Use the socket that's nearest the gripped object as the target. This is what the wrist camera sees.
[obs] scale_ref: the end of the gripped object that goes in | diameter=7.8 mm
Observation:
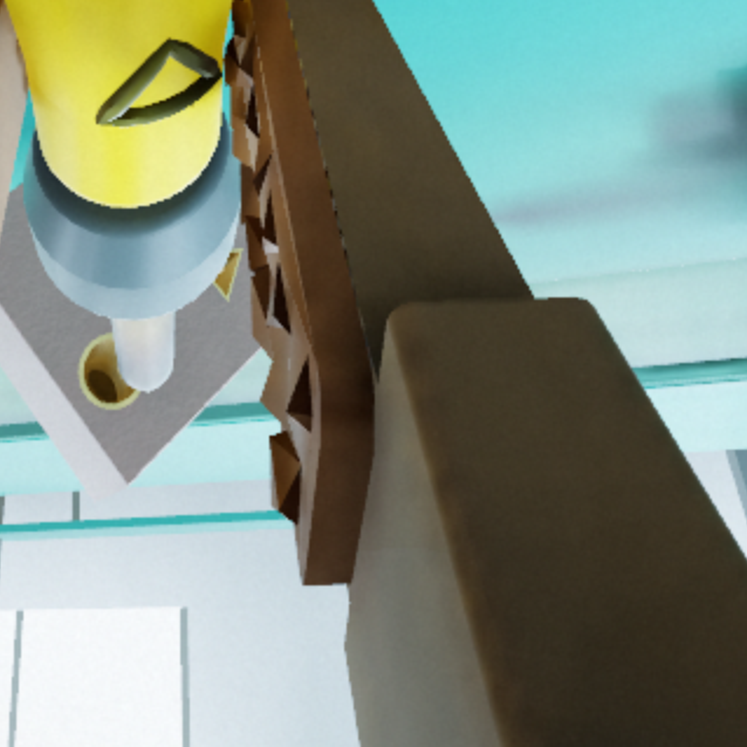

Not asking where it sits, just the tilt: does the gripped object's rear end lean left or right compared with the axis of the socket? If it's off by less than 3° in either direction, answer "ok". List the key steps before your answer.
Leading end at (147, 387)
50 mm back along its center line: (140, 281)
If it were straight, that would be at (217, 320)
The difference has a component of 76.0 px left
At about 8.8 px/mm, that's 76.0 / 8.8 = 8.6 mm
Its rear end leans asin(8.6 / 50) = 10° that way, so its leading end points right
=> left

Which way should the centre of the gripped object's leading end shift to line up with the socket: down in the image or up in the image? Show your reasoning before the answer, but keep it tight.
Leading end at (147, 387), socket at (112, 370)
Gap along the axis ≈ 34.7 mm
Pushed straight in, it lands at (117, 416)
Its miss has a component of 45.5 px down in the image
Scale that way ≈ 6.15 px/mm
Offset = 45.5 / 6.15 = 7.4 mm
=> up

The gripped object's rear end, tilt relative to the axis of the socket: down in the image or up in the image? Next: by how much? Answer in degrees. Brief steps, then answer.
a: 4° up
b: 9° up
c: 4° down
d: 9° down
Leading end at (147, 387)
50 mm back along its center line: (140, 281)
If it were straight, that would be at (217, 320)
The difference has a component of 37.0 px up in the image
At about 9.62 px/mm, that's 37.0 / 9.62 = 3.8 mm
Its rear end leans asin(3.8 / 50) = 4° that way, so its leading end points down in the image
=> a

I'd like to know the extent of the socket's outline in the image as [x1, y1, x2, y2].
[83, 338, 141, 403]

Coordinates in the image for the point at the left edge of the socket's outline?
(83, 369)
